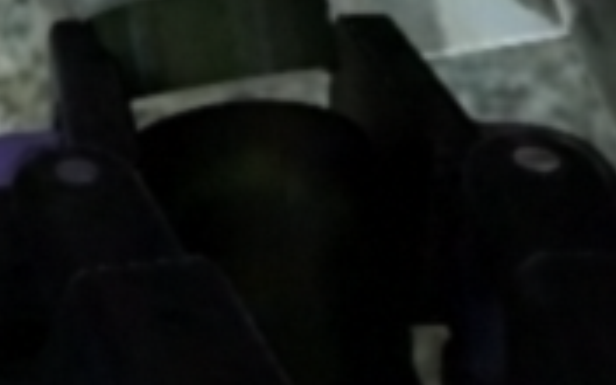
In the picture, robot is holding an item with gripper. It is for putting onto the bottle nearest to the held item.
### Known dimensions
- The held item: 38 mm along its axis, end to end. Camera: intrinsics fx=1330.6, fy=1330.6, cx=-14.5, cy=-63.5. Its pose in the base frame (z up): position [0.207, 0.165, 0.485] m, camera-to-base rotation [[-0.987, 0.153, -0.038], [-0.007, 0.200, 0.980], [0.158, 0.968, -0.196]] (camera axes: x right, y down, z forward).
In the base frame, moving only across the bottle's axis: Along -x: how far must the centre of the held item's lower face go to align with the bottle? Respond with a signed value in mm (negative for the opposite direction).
0.2
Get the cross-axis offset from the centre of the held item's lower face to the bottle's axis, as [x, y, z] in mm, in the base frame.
[-0.2, 0.2, 0.0]
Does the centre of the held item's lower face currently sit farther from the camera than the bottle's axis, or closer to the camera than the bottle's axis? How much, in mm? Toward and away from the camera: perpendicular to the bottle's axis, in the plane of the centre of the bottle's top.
Unclear from this view: somewhere between 18.0 mm closer and 13.0 mm farther. I'd look again from closer, or from another side.
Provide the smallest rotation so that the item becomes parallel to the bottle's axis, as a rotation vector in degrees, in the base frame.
[-26, -8, 0]
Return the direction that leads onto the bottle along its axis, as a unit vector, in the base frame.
[0.00, 0.00, -1.00]
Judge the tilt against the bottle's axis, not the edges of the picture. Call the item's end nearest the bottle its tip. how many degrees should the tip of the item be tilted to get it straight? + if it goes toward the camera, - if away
+27°
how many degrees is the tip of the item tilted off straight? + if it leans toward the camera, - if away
-27°
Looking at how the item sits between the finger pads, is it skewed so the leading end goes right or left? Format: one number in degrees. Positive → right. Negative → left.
0
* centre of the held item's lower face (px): (237, 166)
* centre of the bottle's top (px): (224, 89)
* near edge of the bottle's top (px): (223, 82)
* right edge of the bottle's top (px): (342, 69)
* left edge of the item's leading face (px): (108, 183)
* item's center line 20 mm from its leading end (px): (262, 333)
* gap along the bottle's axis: 9.1 mm
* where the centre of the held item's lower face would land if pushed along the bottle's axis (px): (222, 89)
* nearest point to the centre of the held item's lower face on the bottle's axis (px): (239, 166)
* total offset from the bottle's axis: 0.3 mm
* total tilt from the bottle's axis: 27°
